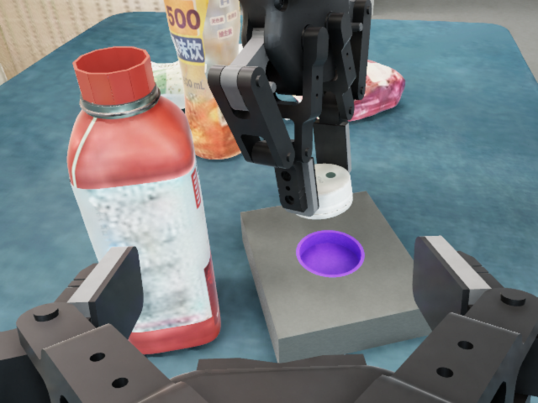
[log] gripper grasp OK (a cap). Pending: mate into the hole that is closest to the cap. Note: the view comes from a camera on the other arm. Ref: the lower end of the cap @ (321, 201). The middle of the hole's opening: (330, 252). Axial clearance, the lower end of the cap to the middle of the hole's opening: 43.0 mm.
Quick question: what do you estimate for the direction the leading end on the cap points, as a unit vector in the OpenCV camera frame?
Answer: [0.16, 0.84, 0.52]
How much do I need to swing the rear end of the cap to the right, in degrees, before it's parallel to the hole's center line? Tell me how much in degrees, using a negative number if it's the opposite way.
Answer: 8.4
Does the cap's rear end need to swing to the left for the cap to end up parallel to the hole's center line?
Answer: No
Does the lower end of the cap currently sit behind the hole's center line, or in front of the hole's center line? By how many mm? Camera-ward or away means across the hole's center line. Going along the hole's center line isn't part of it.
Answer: 1 mm behind
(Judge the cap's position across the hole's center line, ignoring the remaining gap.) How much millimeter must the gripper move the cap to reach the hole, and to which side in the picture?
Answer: 8 mm to the right
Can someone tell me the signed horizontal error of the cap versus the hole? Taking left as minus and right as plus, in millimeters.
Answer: -8 mm
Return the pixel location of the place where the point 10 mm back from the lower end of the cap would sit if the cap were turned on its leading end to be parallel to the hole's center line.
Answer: (321, 189)
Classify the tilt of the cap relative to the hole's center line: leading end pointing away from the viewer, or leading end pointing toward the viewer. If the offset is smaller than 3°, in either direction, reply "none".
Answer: Toward
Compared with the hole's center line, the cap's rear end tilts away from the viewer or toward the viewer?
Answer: Away
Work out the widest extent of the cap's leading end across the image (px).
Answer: 63
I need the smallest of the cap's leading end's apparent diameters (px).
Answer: 33
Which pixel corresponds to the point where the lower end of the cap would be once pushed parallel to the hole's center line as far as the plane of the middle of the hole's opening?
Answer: (318, 250)
